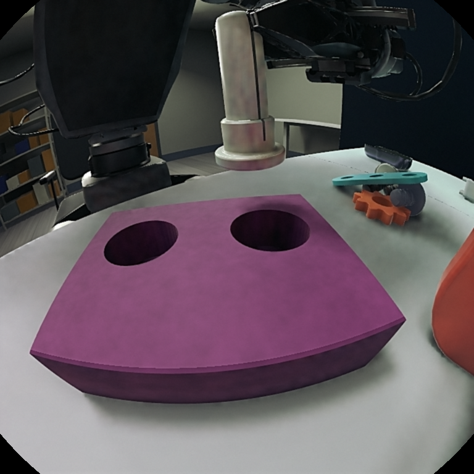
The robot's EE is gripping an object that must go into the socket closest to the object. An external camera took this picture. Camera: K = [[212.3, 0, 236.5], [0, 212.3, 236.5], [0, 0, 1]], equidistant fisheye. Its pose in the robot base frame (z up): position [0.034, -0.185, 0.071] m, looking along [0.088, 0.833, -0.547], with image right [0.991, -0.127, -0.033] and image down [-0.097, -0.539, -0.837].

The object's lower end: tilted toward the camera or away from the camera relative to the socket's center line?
away
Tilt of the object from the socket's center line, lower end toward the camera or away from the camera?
away
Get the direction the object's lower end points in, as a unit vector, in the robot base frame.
[0.08, 0.10, -0.99]
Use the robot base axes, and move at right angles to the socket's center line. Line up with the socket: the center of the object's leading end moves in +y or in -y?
-y
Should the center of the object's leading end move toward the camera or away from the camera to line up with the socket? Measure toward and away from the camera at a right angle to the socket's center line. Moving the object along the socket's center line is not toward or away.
toward
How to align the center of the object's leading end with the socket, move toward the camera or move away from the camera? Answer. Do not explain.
toward
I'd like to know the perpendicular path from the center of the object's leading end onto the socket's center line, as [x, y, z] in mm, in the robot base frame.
[4.7, -15.7, 0.0]
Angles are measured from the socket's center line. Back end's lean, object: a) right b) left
b
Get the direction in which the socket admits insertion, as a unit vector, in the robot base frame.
[0.00, 0.00, -1.00]
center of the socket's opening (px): (270, 227)
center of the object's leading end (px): (250, 160)
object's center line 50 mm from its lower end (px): (239, 35)
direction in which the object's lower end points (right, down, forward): [0.09, 0.77, 0.63]
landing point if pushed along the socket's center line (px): (251, 210)
